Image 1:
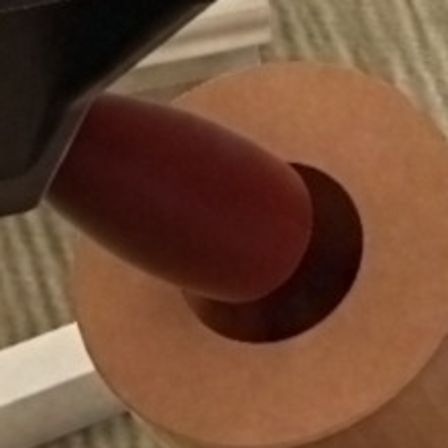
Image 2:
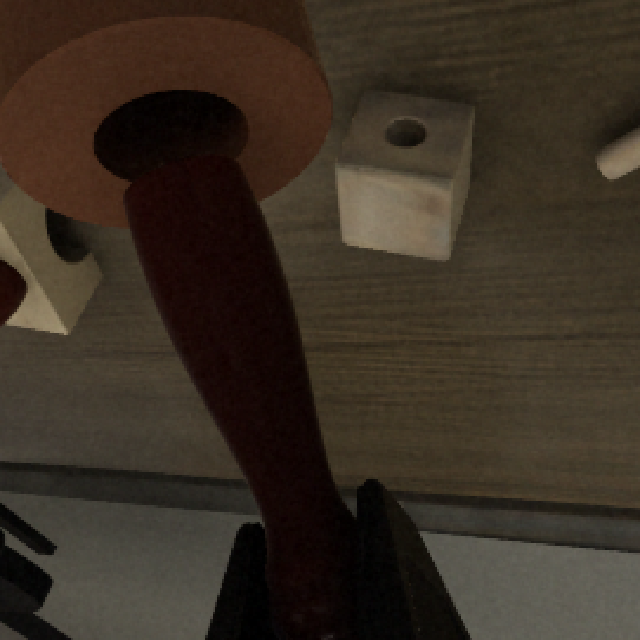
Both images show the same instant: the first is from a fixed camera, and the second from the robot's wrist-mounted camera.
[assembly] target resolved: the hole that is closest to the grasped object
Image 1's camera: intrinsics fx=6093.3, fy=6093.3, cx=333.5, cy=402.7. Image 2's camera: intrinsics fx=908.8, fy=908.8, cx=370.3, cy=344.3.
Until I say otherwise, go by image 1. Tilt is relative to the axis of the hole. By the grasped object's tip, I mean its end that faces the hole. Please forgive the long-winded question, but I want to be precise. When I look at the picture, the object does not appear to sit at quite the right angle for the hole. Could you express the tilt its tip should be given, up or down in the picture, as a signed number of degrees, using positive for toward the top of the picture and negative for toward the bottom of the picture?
-6°

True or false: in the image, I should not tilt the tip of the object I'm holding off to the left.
False

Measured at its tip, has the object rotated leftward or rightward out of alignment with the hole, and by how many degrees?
Rightward, 14°
